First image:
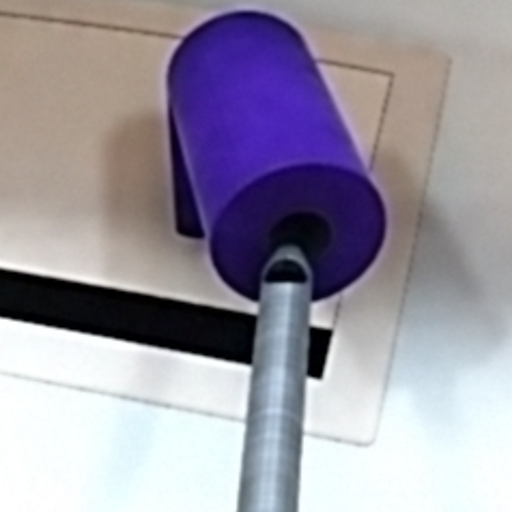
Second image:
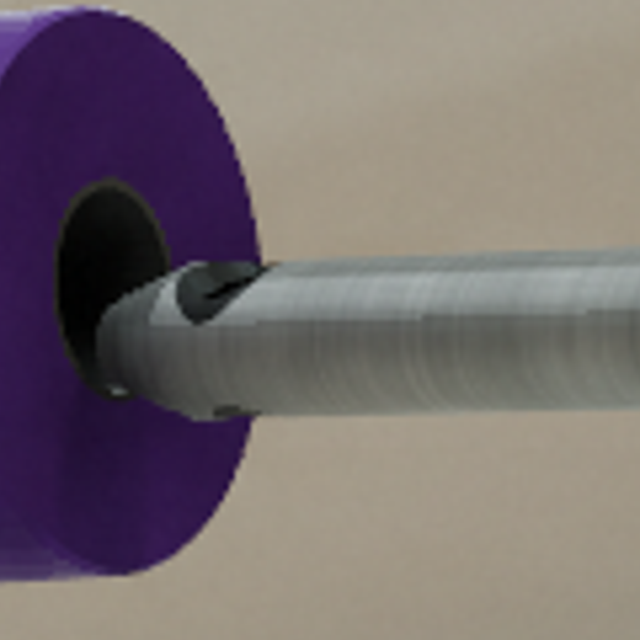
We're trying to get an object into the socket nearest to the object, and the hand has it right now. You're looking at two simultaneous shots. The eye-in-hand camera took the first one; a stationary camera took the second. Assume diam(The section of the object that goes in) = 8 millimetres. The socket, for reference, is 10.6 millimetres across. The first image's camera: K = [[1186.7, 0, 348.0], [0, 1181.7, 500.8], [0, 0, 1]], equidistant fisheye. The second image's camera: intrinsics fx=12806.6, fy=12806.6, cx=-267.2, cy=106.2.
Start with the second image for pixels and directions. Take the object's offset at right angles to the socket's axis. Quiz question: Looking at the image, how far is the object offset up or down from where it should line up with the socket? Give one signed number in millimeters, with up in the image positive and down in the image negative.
-3 mm
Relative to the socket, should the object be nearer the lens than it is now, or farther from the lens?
Farther
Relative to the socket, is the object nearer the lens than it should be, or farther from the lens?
Nearer
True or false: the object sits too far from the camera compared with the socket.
False
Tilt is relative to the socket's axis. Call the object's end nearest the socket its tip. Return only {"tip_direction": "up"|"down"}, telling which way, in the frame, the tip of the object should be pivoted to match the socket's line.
{"tip_direction": "down"}
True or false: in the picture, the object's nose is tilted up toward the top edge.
True
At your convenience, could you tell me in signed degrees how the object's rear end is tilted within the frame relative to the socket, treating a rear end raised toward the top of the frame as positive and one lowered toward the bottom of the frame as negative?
-1.5°
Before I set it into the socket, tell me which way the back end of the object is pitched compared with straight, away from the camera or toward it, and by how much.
Toward the camera by 15.1°
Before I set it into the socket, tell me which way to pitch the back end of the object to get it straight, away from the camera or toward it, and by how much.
Away from the camera by 15.1°
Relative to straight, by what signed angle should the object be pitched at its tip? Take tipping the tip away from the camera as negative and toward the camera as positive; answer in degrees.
+15.1°
